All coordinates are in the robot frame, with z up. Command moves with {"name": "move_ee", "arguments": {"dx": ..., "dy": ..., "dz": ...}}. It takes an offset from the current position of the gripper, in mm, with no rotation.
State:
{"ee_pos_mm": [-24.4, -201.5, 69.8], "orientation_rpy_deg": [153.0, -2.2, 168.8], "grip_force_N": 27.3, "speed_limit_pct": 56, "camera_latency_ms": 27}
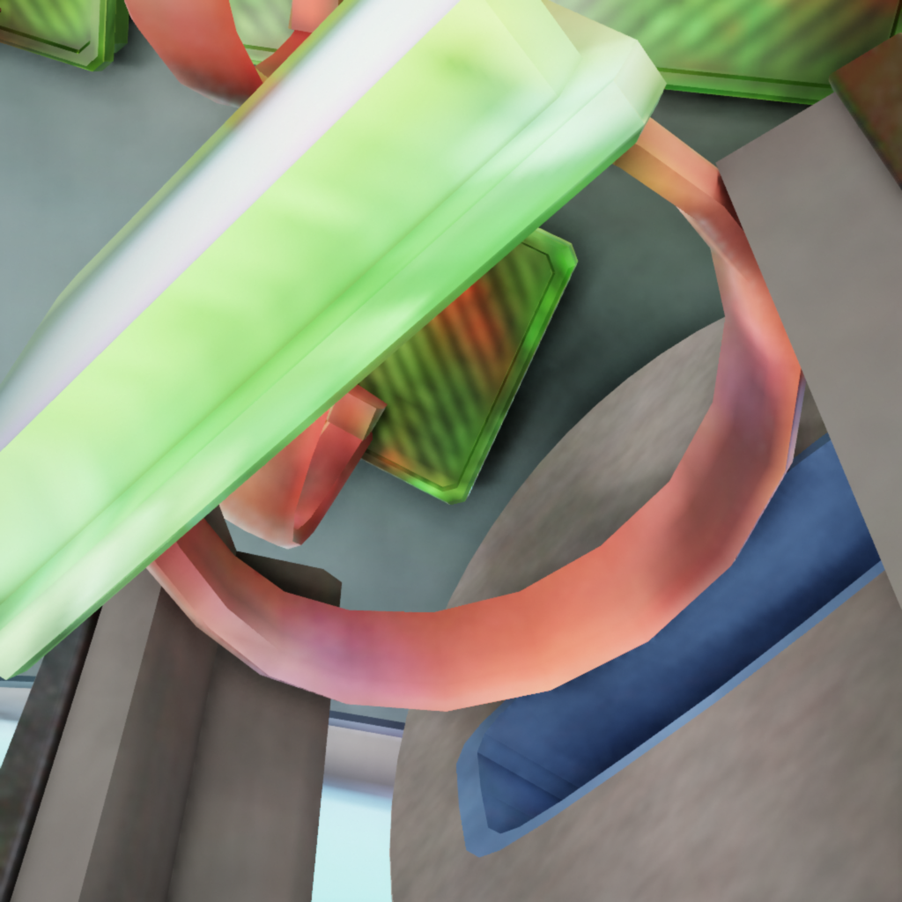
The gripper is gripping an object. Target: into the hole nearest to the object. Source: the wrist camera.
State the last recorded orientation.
[153.0, -2.2, 168.8]
